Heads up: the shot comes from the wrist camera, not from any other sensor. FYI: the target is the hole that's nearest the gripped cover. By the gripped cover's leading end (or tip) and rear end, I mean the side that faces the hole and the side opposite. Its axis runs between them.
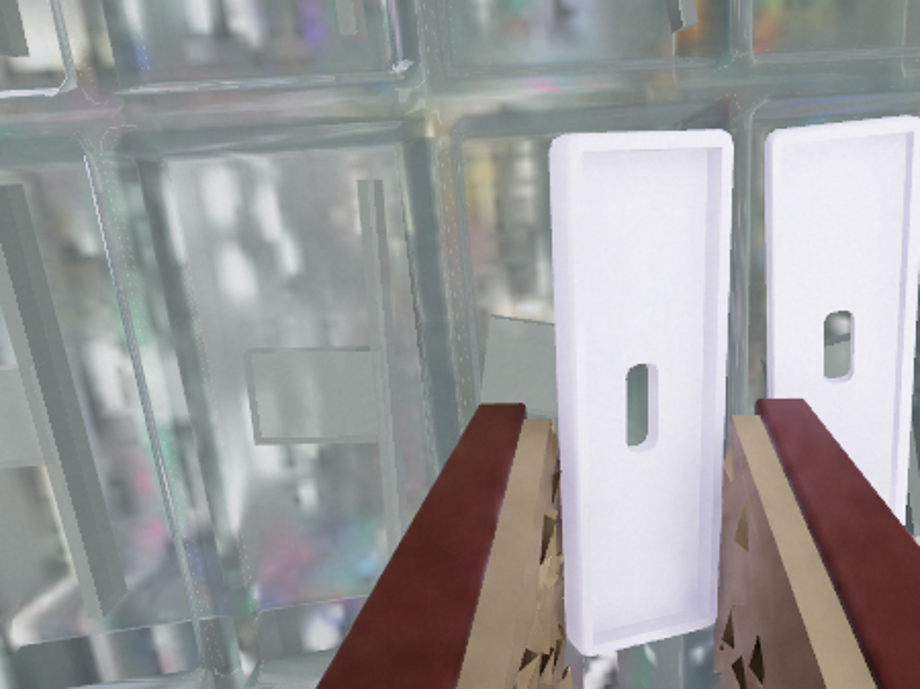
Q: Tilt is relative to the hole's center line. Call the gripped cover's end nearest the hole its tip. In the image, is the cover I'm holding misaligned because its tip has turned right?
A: No
